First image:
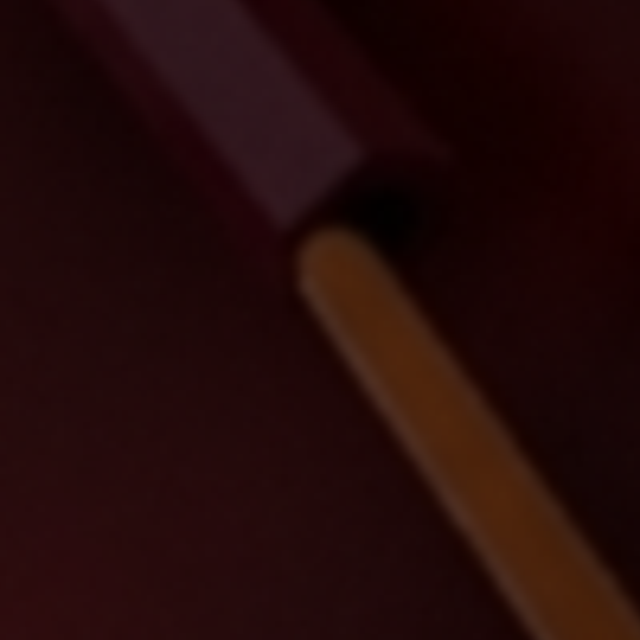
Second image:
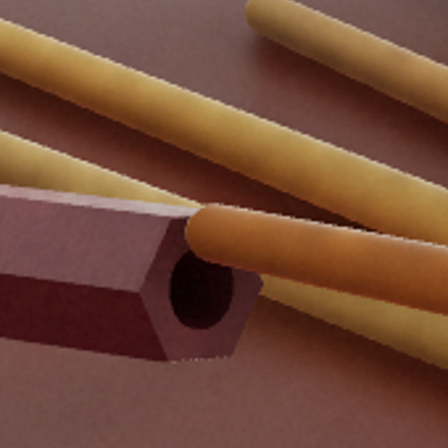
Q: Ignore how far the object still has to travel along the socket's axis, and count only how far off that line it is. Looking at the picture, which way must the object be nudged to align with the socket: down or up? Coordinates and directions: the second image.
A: Down

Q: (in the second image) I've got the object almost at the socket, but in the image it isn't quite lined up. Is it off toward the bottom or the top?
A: top

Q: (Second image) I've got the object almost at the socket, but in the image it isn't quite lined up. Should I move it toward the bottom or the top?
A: bottom

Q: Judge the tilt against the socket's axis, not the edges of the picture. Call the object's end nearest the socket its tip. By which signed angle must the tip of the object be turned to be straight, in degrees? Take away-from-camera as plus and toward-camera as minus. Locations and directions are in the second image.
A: -3°

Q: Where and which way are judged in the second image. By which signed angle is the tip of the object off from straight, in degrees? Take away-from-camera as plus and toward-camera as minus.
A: +3°

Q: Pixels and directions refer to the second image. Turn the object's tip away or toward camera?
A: toward

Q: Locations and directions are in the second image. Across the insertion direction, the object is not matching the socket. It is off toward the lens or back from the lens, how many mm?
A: Toward the lens, 3 mm.

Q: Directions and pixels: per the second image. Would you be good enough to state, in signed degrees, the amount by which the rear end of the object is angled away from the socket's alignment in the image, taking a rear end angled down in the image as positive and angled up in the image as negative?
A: +3°

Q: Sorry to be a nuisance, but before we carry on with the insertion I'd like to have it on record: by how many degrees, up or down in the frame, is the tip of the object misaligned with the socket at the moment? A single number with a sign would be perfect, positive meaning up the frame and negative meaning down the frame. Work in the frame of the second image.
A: +3°

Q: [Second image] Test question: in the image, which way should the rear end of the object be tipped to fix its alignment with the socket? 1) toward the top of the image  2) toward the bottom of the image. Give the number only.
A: 1
